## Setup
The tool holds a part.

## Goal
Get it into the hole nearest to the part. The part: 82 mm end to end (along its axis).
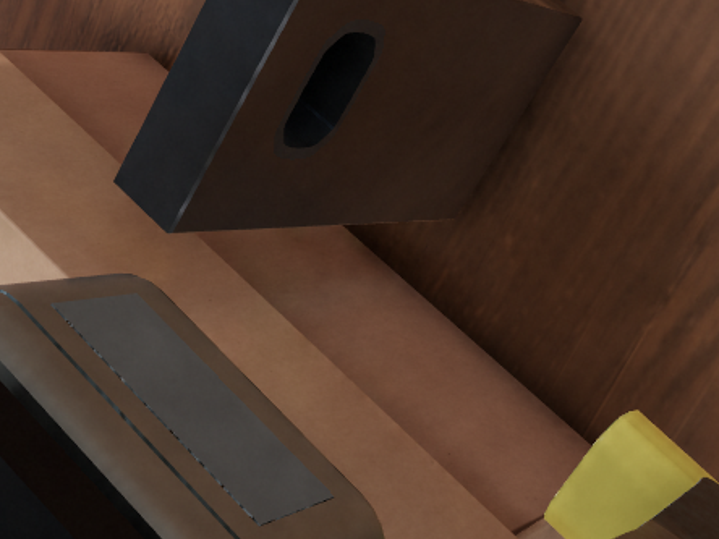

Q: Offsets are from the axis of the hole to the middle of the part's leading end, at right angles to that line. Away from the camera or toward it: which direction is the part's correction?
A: Away from the camera.

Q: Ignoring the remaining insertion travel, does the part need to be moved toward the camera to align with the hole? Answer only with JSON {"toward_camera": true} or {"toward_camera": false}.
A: {"toward_camera": false}

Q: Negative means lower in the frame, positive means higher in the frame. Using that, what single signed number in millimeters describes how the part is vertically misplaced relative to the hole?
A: -18.7 mm

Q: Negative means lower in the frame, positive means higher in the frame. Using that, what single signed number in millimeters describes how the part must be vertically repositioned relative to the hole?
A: +18.7 mm

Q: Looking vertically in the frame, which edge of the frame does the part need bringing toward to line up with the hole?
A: The top edge
